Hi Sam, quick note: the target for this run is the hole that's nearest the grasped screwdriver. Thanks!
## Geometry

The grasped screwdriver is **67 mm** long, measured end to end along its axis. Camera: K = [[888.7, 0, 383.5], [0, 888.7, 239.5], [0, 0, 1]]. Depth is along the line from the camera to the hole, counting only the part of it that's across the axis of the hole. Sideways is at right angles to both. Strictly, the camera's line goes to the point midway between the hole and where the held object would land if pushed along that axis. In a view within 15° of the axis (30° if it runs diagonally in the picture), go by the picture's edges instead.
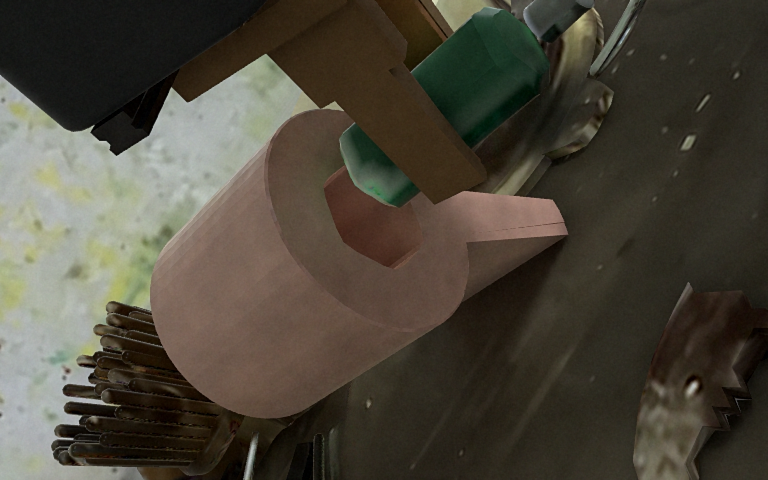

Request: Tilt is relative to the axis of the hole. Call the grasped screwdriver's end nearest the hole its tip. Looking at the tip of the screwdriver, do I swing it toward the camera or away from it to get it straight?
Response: Away
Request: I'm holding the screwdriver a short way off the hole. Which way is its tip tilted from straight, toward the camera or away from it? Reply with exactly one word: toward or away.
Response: toward
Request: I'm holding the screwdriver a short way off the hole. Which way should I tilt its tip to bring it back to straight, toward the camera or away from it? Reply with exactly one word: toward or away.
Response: away
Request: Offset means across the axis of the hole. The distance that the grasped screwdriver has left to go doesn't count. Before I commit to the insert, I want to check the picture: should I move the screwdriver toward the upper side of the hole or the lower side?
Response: Move it toward the lower side in the picture.
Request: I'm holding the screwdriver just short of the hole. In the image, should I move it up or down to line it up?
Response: down
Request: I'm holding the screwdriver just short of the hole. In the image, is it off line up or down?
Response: up
